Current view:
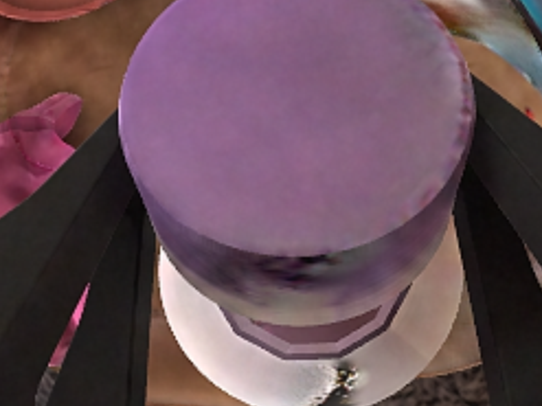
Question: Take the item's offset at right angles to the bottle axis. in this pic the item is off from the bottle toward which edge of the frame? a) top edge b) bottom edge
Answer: a

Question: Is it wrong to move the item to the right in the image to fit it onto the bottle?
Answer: No

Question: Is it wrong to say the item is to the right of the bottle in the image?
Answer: Yes

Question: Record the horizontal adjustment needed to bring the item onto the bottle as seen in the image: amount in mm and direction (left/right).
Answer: 0.8 mm right

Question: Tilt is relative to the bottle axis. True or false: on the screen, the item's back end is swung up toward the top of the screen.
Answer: True

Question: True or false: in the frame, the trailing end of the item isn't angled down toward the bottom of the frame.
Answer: True
